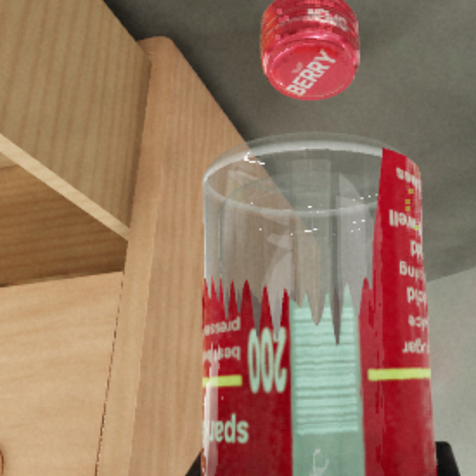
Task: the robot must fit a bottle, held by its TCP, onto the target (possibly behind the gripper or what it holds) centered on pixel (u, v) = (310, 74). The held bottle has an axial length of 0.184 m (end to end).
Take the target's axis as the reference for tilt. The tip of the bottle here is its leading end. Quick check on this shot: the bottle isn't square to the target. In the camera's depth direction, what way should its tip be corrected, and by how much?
Away from the camera, 11°
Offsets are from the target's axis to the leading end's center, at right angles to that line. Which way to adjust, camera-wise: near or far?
Far.
